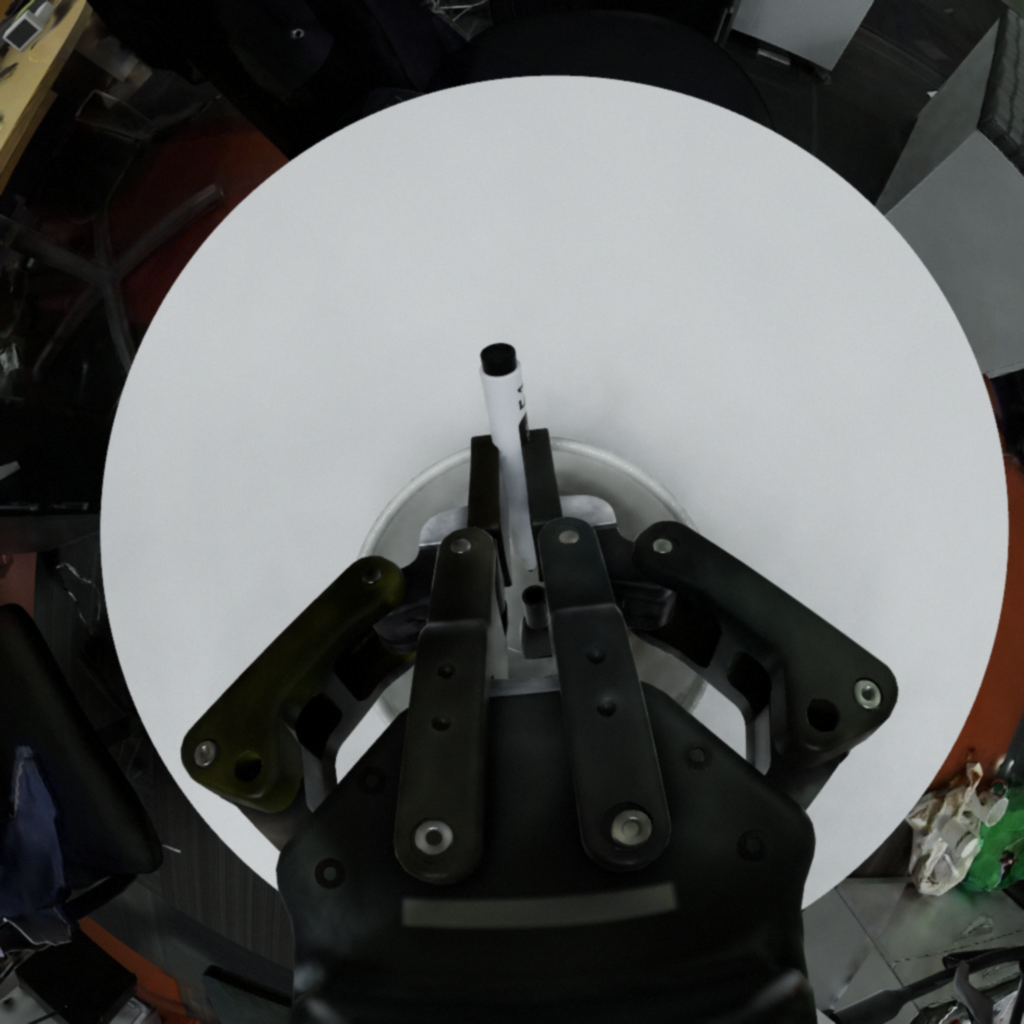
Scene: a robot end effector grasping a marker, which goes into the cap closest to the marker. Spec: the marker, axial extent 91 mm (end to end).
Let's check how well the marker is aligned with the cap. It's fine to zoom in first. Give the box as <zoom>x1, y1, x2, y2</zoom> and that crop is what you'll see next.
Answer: <zoom>480, 500, 610, 630</zoom>
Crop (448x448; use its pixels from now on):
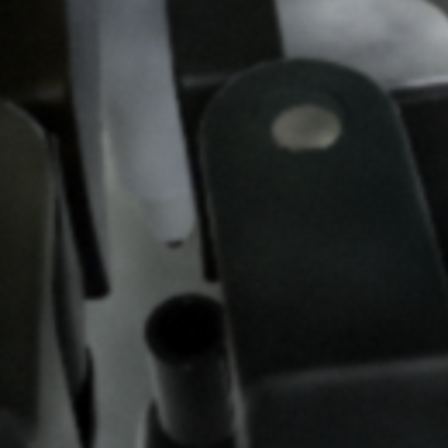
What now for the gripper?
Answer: Tilt the marker's rear end 3.6° away from the camera, pivoting on its leading end. Shift the marker 0.17 cm away from the camera. Then push it straight in.
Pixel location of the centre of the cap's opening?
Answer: (188, 329)
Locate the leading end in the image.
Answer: (175, 247)
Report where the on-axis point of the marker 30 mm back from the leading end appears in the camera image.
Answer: (149, 67)
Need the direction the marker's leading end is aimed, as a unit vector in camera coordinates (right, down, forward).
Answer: [0.11, 0.64, 0.76]
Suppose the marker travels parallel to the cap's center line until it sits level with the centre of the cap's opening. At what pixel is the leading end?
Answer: (190, 341)
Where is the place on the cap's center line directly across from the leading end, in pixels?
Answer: (173, 234)
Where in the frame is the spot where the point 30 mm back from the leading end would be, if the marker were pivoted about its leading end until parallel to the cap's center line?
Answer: (145, 52)
